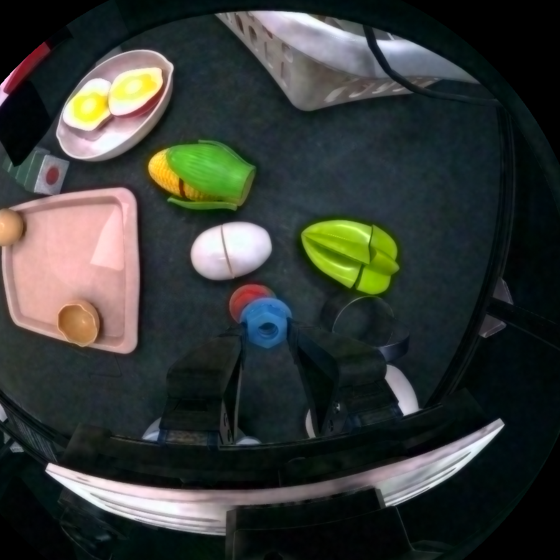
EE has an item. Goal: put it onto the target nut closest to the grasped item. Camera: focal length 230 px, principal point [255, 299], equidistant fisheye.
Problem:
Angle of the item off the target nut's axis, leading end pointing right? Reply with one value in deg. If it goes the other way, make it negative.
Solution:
0

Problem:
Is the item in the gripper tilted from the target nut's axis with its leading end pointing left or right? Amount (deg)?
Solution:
0°

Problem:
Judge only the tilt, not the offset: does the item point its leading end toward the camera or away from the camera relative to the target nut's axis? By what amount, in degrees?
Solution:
toward, 11°

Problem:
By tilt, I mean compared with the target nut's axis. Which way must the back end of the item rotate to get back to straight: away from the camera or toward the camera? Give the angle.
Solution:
Toward the camera, 11°

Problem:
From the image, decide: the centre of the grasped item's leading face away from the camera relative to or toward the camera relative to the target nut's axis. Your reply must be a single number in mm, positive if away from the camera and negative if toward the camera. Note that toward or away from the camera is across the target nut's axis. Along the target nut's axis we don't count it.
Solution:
2.5

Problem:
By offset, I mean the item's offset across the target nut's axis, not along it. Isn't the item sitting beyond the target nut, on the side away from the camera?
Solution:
Yes
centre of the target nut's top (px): [252, 311]
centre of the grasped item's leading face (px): [265, 320]
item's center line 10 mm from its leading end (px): [267, 328]
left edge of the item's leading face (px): [239, 322]
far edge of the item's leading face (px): [267, 341]
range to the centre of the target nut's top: 16.2 cm
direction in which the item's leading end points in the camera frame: [-0.04, -0.44, 0.89]
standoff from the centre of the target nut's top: 13.1 mm
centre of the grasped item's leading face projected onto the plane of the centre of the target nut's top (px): [264, 313]
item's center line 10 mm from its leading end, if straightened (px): [266, 326]
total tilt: 11°
